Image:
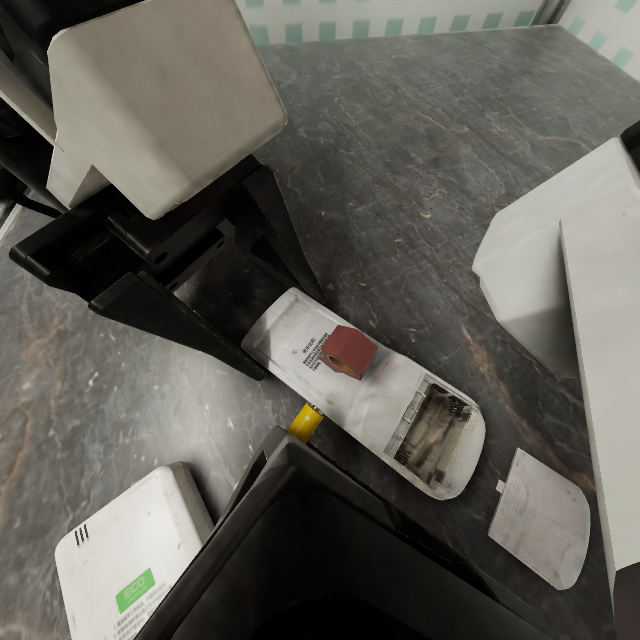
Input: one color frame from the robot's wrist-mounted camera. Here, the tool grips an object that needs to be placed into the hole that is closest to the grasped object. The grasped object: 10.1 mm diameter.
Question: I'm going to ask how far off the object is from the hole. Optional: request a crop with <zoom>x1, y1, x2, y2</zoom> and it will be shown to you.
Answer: <zoom>260, 340, 400, 480</zoom>
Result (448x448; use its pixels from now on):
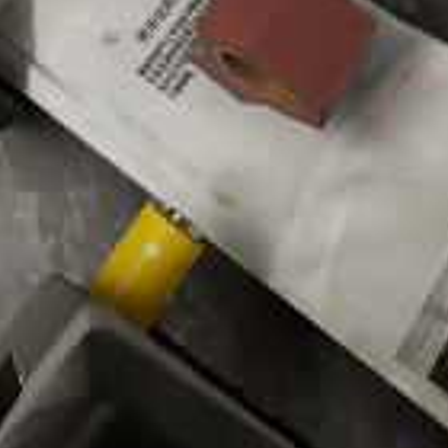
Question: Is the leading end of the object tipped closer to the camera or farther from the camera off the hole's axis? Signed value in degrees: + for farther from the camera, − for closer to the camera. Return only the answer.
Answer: -9
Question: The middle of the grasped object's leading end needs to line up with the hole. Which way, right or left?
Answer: Left
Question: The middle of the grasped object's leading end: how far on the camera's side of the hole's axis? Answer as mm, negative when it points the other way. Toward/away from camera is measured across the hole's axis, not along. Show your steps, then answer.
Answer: Leading end at (183, 213), hole at (257, 80)
Gap along the axis ≈ 21.4 mm
Pushed straight in, it lands at (265, 93)
Its miss has a component of 6.1 px farther from the camera
Scale that way ≈ 1.43 px/mm
Offset = 6.1 / 1.43 = 4.3 mm
Final answer: -4.3
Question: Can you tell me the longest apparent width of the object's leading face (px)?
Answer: 71
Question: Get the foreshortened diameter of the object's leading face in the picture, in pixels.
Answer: 9
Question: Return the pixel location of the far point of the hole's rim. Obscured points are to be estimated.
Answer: (252, 88)
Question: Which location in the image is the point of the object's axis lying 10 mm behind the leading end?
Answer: (140, 273)
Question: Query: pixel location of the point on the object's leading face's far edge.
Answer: (185, 209)
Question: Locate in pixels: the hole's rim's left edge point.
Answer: (221, 53)
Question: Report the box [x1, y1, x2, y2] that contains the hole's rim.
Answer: [221, 52, 295, 107]
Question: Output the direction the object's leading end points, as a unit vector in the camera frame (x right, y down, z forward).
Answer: [0.60, -0.78, 0.17]
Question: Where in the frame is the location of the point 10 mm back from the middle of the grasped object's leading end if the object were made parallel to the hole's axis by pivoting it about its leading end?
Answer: (140, 275)
